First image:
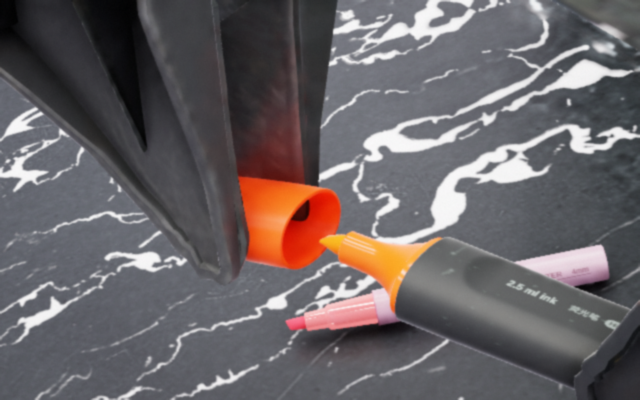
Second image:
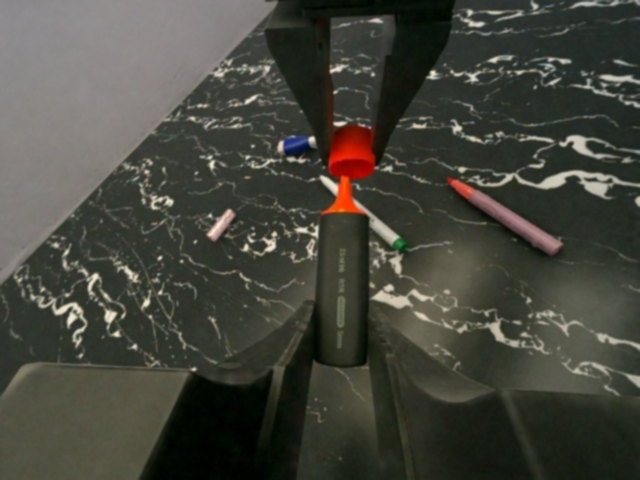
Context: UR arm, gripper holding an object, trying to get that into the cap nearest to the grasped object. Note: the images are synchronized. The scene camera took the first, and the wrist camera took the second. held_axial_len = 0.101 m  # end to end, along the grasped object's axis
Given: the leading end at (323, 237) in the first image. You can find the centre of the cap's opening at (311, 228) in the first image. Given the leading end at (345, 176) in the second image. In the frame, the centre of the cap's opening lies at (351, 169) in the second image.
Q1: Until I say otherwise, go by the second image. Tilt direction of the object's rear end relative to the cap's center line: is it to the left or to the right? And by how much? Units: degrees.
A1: right, 1°
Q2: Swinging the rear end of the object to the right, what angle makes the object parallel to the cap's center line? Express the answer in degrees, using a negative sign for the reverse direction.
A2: -1
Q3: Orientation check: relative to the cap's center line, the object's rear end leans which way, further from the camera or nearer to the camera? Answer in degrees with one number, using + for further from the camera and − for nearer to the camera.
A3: 12
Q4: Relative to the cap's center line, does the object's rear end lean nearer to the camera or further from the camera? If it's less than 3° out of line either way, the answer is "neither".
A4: further
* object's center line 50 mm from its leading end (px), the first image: (514, 313)
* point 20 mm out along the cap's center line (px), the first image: (384, 241)
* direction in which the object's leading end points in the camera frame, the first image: [-0.84, -0.33, 0.43]
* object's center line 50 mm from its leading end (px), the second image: (342, 258)
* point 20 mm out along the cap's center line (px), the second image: (350, 194)
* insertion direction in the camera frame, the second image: [0.08, -0.83, 0.55]
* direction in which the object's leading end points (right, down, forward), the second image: [0.05, -0.93, 0.37]
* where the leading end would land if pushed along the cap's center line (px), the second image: (345, 169)
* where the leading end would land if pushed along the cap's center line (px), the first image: (303, 234)
